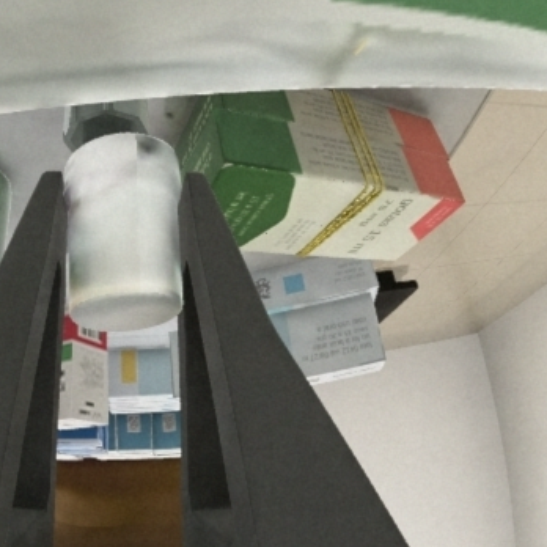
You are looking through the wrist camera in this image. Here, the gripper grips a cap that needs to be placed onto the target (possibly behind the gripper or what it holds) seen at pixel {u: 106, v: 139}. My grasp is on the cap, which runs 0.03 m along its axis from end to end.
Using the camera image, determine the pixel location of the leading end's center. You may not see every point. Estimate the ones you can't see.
(120, 167)

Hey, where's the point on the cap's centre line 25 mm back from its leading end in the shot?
(124, 288)

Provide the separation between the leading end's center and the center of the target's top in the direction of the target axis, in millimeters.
7.1 mm

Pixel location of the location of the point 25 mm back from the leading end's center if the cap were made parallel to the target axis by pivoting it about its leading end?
(123, 289)

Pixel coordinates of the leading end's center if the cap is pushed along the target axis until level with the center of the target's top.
(119, 140)

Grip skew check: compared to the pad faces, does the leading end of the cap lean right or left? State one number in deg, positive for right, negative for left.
-2

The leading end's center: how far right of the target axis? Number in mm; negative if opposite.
+2.7

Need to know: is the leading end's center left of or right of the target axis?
Right

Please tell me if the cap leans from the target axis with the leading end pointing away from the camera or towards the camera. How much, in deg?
0°
